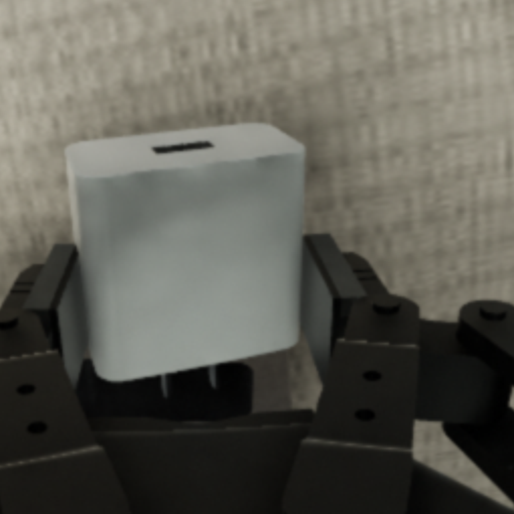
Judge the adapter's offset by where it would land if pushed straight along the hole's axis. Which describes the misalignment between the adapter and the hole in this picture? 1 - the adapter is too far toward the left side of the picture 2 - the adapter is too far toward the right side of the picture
2
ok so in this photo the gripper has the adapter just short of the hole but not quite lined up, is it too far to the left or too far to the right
too far to the right
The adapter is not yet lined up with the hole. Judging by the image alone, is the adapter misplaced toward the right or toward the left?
Toward the right
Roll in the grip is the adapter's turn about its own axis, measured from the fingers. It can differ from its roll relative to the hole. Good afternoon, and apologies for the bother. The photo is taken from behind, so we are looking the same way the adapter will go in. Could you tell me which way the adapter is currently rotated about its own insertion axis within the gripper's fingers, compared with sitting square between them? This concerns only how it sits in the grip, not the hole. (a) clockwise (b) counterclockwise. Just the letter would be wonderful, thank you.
b
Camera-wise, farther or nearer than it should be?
Nearer
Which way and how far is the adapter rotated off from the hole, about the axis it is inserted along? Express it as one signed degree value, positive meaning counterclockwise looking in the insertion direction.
+22°
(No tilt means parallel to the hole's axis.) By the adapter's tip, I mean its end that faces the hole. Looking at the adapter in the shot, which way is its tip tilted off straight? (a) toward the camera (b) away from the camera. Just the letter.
b
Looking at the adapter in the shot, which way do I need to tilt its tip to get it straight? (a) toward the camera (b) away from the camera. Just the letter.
a
